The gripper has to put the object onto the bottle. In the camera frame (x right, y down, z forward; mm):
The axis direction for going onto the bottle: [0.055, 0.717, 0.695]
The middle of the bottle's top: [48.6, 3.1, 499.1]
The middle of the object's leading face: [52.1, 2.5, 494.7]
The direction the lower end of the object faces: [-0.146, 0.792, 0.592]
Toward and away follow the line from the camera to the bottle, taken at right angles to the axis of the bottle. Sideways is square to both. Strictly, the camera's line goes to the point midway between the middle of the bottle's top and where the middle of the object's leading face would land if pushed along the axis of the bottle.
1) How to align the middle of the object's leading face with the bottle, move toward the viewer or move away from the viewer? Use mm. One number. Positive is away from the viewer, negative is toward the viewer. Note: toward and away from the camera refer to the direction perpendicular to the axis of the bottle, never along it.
2.4
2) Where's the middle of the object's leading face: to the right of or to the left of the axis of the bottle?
Right
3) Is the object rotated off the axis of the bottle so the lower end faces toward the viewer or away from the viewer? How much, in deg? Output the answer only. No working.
Toward, 8°
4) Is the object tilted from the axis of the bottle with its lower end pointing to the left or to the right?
Left
